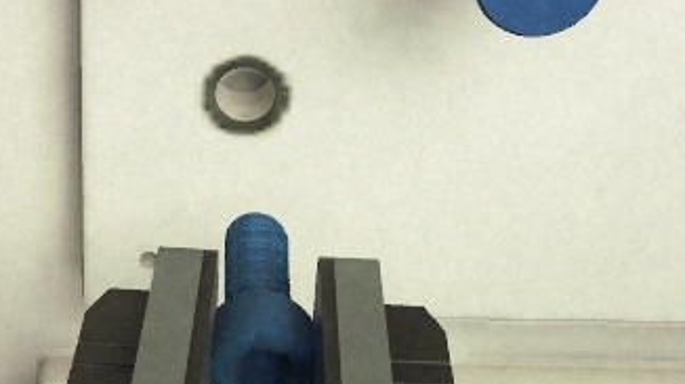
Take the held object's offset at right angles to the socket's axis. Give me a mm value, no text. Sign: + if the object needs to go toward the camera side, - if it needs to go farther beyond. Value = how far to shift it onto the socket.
-2.9
